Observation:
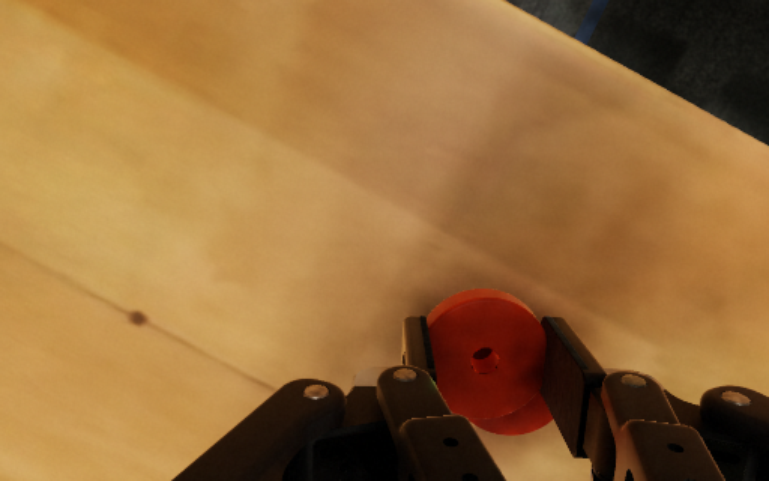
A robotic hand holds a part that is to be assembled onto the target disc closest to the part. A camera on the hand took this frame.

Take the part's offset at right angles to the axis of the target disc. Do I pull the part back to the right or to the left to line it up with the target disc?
right
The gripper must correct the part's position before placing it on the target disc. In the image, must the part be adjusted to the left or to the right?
To the right
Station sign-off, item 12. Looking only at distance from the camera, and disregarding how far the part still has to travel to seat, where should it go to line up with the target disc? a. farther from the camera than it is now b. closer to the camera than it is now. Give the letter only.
a
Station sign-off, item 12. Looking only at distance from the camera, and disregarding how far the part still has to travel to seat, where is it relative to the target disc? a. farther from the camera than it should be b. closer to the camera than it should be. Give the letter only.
b
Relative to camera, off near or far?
Near
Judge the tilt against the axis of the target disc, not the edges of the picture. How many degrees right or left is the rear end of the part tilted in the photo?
5.2° right.
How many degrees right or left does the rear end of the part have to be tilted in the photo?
5.2° left.
